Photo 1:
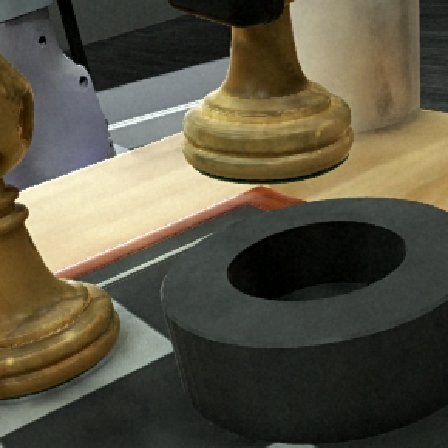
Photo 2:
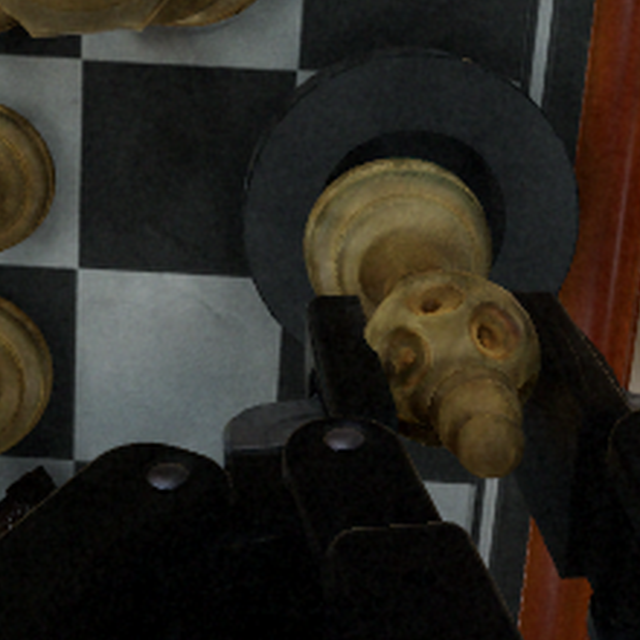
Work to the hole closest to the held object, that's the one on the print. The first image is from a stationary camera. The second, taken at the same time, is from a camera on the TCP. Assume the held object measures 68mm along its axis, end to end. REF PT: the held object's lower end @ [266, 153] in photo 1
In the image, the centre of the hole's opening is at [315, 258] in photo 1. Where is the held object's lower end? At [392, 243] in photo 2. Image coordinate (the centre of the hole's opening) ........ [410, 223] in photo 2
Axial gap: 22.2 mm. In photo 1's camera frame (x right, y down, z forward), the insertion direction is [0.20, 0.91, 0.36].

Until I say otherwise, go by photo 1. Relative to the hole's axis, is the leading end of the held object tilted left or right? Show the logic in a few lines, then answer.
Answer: Leading end at [266, 153]
10 mm back along its center line: [264, 97]
If it were straight, that would be at [256, 97]
The difference has a component of 8.0 px right
At about 5.99 px/mm, that's 8.0 / 5.99 = 1.3 mm
Its tail end leans asin(1.3 / 10) = 7° that way, so its leading end points left
Final answer: left
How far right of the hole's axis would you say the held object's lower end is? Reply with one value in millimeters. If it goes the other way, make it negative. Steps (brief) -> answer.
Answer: Leading end at [266, 153], hole at [315, 258]
Gap along the axis ≈ 22.2 mm
Pushed straight in, it lands at [288, 267]
Its miss has a component of 27.6 px left
Scale that way ≈ 5.51 px/mm
Offset = 27.6 / 5.51 = 5.0 mm
Final answer: -5.0
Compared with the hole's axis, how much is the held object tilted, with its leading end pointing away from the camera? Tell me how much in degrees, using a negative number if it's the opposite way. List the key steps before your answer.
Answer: If it were straight, the held object would be seen about 72° from end-on
It's seen about 68° from end-on
Its tail end leans 72 - 68 = 4° toward the camera, so its leading end points away from the camera
Final answer: 4
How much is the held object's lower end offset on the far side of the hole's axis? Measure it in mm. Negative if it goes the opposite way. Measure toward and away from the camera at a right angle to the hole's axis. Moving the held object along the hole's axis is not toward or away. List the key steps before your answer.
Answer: Photo 1: leading end at [266, 153], hole at [315, 258]
Photo 2: leading end at [392, 243], hole at [410, 223]
Let g be the gap along the axis, d the offset away from photo 1's camera, and s the offset to the right in photo 1
s ≈ -5.0 mm
In photo 1 it looks 19.2 mm out along the axis: 0.9 g + 0.43 d + 0.01 s = 19.2
In photo 2 it looks -3.8 mm across the axis (right is positive): 0.91 d + 0.41 s = -3.8
Solving: g = 22.3 mm, d = -1.9 mm
Final answer: -1.9
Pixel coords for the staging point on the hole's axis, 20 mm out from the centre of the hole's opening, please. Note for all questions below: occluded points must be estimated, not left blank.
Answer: [296, 156]
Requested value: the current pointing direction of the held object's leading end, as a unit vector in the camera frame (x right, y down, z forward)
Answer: [0.07, 0.90, 0.43]
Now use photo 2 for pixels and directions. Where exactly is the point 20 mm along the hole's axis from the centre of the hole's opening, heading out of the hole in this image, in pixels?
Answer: [424, 248]
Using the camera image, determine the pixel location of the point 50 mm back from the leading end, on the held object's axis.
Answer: [460, 385]
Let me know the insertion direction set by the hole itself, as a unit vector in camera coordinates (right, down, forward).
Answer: [0.03, -0.26, 0.97]
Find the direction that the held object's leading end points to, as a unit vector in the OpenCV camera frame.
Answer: [-0.04, -0.38, 0.92]
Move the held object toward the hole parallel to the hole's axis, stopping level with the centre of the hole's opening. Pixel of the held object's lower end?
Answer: [380, 216]
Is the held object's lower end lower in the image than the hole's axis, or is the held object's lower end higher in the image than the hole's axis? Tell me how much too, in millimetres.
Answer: higher, 1.3 mm
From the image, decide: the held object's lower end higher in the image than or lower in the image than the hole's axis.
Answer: higher
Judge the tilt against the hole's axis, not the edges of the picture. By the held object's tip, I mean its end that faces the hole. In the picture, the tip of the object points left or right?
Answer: left
